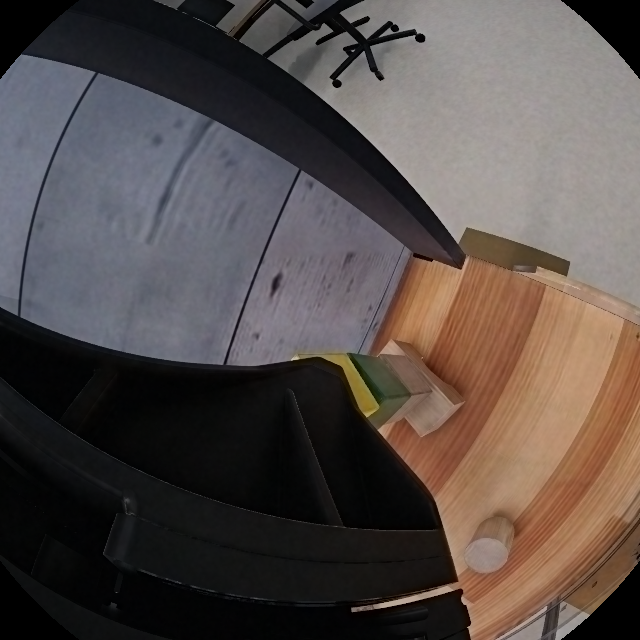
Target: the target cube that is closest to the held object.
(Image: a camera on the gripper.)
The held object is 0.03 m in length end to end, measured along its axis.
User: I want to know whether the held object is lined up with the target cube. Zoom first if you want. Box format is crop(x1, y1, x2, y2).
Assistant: crop(270, 330, 430, 490)
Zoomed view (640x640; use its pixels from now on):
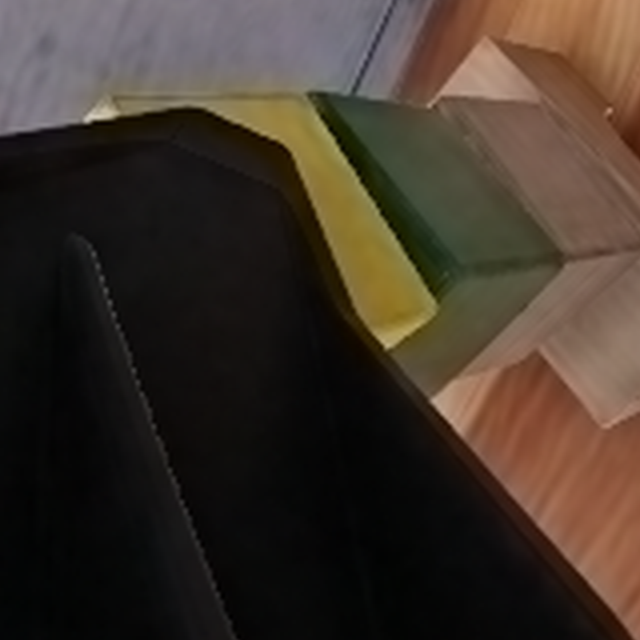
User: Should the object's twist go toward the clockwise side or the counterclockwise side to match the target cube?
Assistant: counterclockwise
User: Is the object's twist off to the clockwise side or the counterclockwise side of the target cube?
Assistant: clockwise
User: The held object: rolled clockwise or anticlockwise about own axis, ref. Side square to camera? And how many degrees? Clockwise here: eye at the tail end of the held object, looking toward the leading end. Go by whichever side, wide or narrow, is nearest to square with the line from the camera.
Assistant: anticlockwise, 23°
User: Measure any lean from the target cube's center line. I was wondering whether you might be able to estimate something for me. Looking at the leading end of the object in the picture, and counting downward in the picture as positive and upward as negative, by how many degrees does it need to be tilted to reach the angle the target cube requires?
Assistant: +5°
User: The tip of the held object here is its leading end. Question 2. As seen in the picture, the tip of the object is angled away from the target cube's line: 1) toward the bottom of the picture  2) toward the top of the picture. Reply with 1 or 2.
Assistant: 2
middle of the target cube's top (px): (304, 261)
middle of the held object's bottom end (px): (288, 267)
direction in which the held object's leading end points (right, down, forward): [0.68, 0.09, 0.73]
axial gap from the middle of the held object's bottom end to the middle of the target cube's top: 2.9 mm
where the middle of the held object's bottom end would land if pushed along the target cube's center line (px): (304, 266)
